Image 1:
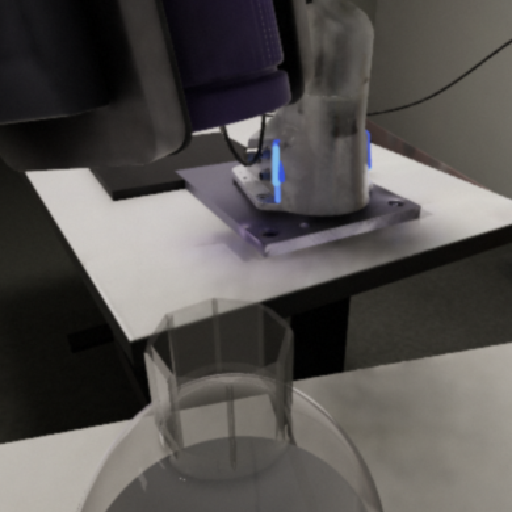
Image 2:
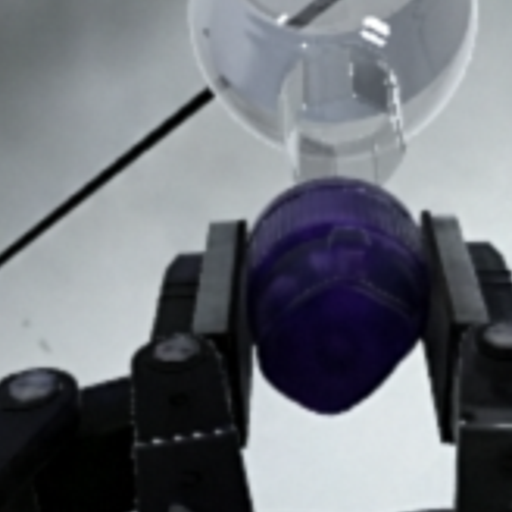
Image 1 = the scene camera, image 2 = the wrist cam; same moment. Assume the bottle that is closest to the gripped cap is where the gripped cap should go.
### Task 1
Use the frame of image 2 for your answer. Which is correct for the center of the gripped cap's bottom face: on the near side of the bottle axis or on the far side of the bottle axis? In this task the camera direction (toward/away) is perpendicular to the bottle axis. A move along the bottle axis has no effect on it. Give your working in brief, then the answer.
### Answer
Image 2: leading end at (335, 259), bottle at (342, 147)
Image 1: leading end at (177, 120), bottle at (220, 337)
Let g be the gap along the axis, d the offset away from image 2's camera, and s the offset to the right in image 2
s ≈ -2.9 mm
In image 2 it looks 19.4 mm out along the axis: 0.56 g + 0.83 d + 0.01 s = 19.4
In image 1 it looks 30.5 mm out along the axis: 0.79 g - 0.31 d + 0.53 s = 30.5
Solving: g = 39.3 mm, d = -3.1 mm
=> near side

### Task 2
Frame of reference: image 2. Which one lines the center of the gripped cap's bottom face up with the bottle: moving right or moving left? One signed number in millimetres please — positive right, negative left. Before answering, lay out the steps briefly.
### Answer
Leading end at (335, 259), bottle at (342, 147)
Gap along the axis ≈ 39.1 mm
Pushed straight on, it lands at (327, 136)
Its miss has a component of 13.9 px left
Scale that way ≈ 4.83 px/mm
Offset = 13.9 / 4.83 = 2.9 mm
=> 2.9

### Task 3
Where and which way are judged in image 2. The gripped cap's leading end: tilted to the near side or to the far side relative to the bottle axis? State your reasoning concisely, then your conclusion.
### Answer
Leading end at (335, 259)
20 mm back along its center line: (338, 321)
If it were straight, that would be at (339, 340)
The difference has a component of 17.4 px to the near side
At about 4.49 px/mm, that's 17.4 / 4.49 = 3.9 mm
Its back end leans asin(3.9 / 20) = 11° that way, so its leading end points to the far side
=> far side

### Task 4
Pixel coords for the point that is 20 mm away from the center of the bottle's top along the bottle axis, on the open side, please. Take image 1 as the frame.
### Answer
(214, 238)

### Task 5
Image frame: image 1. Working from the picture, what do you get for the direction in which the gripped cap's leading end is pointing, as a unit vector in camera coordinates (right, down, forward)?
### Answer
[0.16, 0.90, 0.41]

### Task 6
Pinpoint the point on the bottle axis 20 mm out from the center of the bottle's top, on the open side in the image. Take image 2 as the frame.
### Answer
(347, 206)

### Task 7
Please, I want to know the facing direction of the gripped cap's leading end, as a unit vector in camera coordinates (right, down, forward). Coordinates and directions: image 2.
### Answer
[-0.04, -0.48, 0.88]

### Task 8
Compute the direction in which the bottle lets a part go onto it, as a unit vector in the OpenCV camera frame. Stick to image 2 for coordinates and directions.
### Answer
[-0.05, -0.64, 0.77]

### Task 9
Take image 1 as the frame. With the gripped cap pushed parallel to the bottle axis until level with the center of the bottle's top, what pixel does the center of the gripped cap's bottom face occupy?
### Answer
(196, 342)
